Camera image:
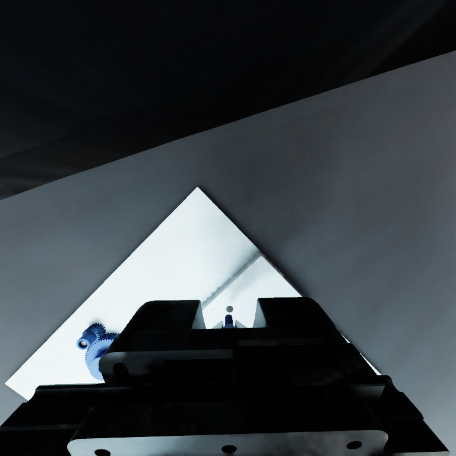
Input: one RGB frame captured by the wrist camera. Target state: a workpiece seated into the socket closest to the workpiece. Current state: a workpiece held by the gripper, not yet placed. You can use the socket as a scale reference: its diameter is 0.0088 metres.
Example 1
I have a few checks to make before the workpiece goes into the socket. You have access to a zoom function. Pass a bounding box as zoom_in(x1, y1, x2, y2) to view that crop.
zoom_in(190, 270, 290, 370)
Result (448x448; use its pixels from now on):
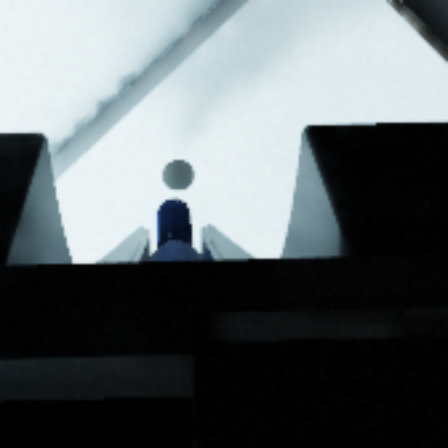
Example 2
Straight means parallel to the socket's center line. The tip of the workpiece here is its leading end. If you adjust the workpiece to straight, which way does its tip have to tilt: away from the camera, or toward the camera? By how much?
Toward the camera, 9 degrees
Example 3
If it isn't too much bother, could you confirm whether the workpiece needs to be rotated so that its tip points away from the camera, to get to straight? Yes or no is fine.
No
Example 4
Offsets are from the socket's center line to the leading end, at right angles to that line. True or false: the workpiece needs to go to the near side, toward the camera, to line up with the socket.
False
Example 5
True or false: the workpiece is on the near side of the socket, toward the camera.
True
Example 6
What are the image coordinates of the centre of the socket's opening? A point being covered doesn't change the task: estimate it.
(178, 175)
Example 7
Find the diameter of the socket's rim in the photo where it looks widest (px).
33 px
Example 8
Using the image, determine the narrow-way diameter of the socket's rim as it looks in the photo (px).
30 px
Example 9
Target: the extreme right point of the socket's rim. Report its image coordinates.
(194, 174)
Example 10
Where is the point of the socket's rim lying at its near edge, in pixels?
(177, 160)
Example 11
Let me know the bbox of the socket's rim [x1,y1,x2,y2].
[162, 160, 194, 190]
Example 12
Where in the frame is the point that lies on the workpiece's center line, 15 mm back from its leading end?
(175, 253)
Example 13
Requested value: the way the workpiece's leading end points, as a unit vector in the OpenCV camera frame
[-0.02, 0.04, 1.00]
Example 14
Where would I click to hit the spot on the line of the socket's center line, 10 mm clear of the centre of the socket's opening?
(179, 201)
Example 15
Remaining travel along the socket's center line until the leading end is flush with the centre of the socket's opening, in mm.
18.8 mm
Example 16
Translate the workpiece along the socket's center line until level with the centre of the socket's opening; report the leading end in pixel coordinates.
(172, 163)
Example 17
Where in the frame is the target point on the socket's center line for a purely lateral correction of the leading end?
(180, 227)
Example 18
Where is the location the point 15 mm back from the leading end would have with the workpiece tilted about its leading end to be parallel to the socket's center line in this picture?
(175, 263)
